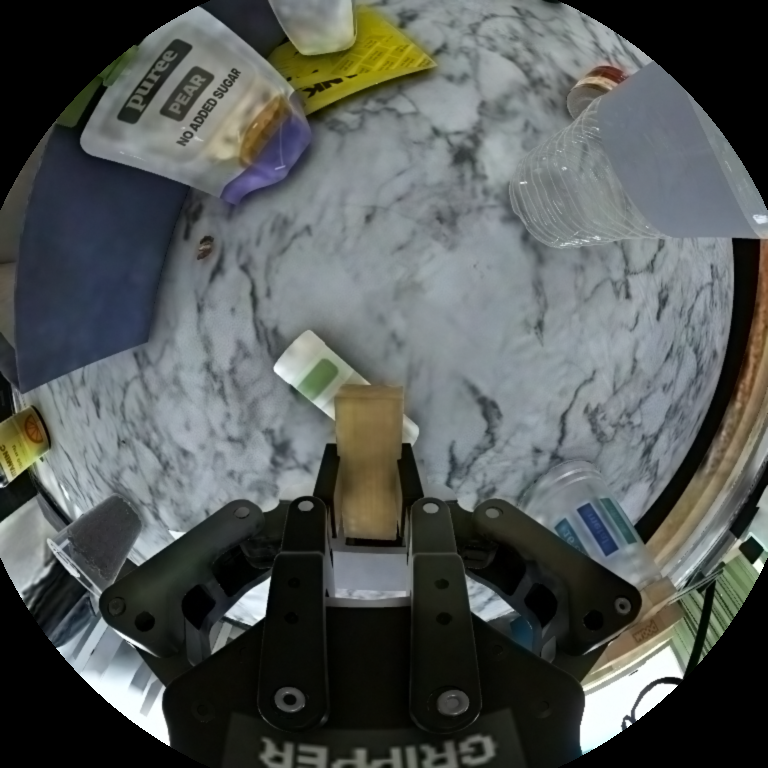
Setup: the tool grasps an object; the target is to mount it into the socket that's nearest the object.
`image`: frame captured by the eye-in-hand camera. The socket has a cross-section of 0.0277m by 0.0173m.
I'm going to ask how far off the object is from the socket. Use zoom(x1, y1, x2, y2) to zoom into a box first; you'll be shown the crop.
zoom(270, 360, 520, 610)
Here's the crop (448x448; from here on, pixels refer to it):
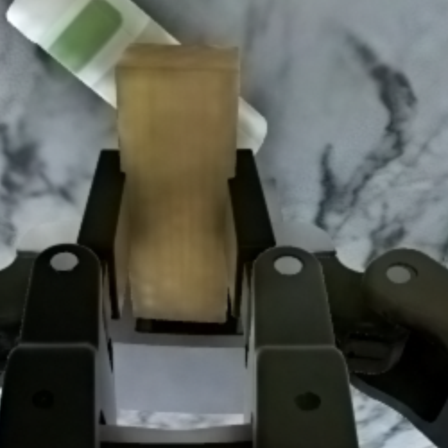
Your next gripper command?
Shift the object 3.1 mm right. Then push it straight in.
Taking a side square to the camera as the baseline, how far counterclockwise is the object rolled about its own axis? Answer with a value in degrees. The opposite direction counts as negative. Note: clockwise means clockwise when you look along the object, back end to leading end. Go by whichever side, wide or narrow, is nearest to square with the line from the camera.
-5.4
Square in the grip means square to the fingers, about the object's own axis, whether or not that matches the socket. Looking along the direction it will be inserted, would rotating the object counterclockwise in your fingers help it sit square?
Yes
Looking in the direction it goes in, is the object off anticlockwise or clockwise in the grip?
clockwise
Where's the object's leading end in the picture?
x=181, y=302
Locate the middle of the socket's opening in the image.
x=192, y=309
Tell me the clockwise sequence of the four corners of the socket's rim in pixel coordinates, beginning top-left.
x=147, y=286, x=240, y=289, x=242, y=333, x=140, y=329
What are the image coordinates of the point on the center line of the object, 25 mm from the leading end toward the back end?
x=180, y=237
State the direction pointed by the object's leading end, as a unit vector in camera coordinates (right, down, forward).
[-0.02, 0.94, 0.33]
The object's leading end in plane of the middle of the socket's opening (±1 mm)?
no
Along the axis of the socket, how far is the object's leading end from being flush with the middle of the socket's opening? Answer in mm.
3.1 mm
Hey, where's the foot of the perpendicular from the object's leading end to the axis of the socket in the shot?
x=192, y=302
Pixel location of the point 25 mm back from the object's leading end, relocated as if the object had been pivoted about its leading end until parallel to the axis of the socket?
x=179, y=237
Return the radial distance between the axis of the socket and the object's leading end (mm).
3.1 mm
